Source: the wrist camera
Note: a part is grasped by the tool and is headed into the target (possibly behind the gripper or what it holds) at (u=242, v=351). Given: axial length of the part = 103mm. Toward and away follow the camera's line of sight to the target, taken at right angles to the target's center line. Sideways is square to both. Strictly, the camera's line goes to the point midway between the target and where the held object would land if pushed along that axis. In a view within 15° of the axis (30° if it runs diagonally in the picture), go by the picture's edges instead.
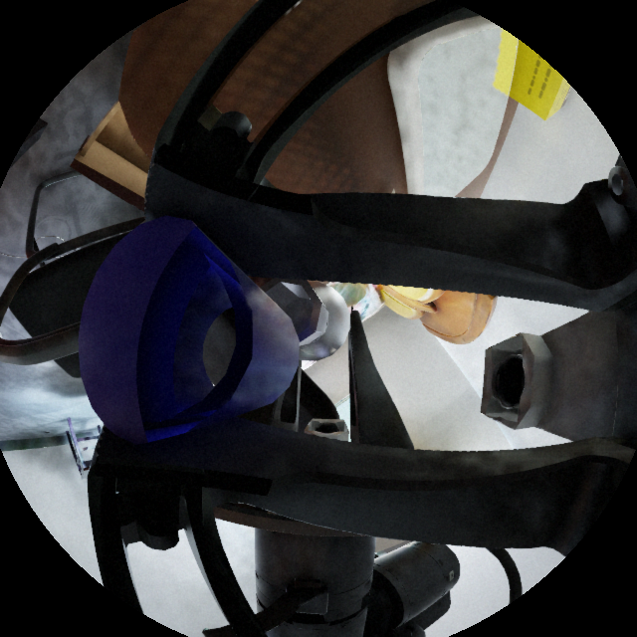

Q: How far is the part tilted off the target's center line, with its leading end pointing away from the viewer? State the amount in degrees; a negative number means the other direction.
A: -4
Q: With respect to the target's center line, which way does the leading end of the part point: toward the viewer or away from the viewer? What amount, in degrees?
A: Toward, 4°
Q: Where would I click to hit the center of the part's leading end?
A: (284, 310)
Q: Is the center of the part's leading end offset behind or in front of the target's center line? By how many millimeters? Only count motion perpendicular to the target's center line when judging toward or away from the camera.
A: In front, 0.4 mm
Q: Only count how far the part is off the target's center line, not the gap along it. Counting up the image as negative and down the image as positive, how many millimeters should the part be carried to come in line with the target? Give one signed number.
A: +9.4 mm
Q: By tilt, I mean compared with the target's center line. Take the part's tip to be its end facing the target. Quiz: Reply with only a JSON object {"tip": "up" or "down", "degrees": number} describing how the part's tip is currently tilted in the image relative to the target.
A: {"tip": "down", "degrees": 8}
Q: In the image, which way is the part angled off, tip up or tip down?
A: Tip down
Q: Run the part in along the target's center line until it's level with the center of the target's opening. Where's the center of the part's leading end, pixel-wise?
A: (272, 298)
